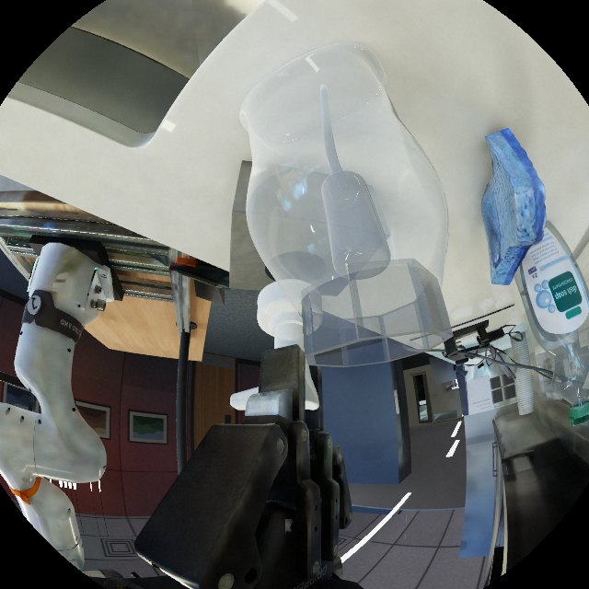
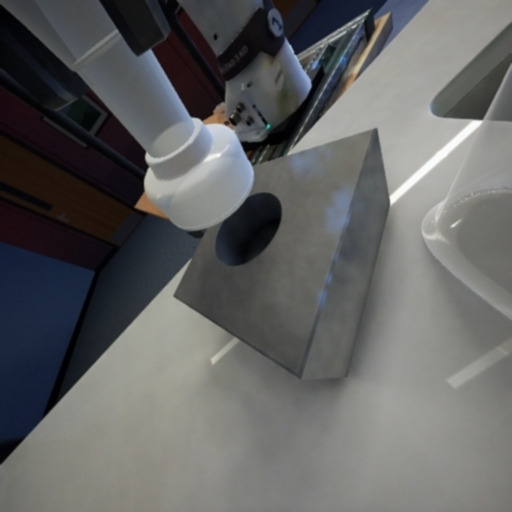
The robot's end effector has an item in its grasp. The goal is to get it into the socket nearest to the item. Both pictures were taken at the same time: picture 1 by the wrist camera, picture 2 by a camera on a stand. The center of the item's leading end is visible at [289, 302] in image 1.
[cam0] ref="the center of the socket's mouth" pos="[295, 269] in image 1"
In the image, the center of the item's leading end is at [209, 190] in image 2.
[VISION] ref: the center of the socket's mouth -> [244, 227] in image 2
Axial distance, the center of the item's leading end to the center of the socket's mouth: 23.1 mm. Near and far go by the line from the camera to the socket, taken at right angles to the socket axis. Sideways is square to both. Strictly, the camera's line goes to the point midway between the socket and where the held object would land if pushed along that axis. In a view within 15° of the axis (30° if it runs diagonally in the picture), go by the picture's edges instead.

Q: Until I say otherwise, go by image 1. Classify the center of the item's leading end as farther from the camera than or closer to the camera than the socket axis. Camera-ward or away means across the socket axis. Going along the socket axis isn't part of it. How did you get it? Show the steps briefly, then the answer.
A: Image 1: leading end at [289, 302], socket at [295, 269]
Image 2: leading end at [209, 190], socket at [244, 227]
Let g be the gap along the axis, d the offset away from image 1's camera, and s the offset to the right in image 1
s ≈ -5.1 mm
In image 1 it looks 20.8 mm out along the axis: 0.85 g + 0.53 d + 0.01 s = 20.8
In image 2 it looks -2.4 mm across the axis (down is positive): 0.64 d + 0.77 s = -2.4
Solving: g = 23.0 mm, d = 2.4 mm
Answer: Farther
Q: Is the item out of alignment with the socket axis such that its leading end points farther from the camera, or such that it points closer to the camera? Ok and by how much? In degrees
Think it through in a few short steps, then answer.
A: If it were straight, the item would be seen about 66° from end-on
It's seen about 49° from end-on
Its back end leans 66 - 49 = 17° closer to the camera, so its leading end points farther from the camera
Answer: 17° farther
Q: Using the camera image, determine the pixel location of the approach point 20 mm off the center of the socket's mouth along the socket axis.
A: [297, 295]
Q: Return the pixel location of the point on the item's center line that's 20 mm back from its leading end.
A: [290, 327]
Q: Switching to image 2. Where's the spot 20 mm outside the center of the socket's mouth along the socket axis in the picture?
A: [215, 202]
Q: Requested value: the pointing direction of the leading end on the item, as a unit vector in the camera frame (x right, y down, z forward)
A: [0.34, 0.45, 0.83]
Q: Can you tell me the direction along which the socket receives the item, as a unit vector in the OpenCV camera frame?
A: [0.60, 0.43, 0.68]
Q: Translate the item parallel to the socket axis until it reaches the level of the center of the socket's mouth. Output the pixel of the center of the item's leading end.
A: [243, 220]
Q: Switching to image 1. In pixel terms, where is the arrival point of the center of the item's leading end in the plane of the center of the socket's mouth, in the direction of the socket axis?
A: [288, 271]
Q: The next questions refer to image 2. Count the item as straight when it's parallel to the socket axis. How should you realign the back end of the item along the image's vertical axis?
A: Tilt it down
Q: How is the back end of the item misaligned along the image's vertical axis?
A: Tilted up
